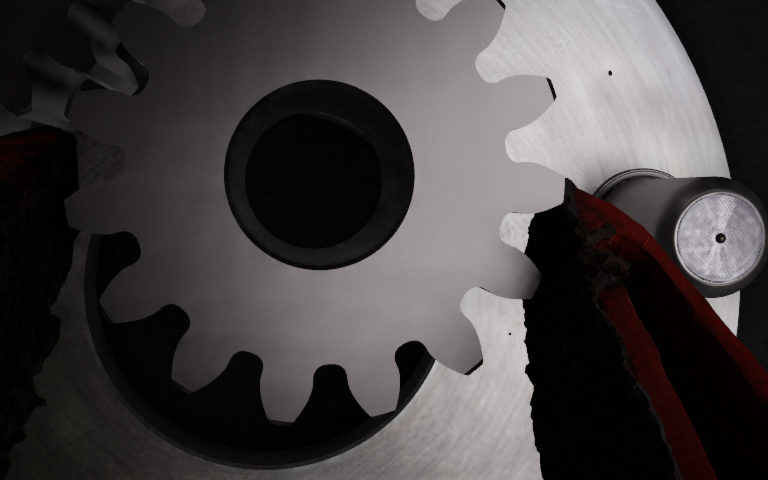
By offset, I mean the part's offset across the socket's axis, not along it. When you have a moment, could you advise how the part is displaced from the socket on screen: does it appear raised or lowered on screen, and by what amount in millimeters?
Raised, 15 mm
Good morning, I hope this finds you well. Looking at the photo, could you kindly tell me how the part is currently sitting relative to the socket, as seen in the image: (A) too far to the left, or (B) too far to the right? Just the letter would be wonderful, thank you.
B
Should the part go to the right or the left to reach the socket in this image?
The left
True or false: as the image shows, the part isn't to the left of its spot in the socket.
True
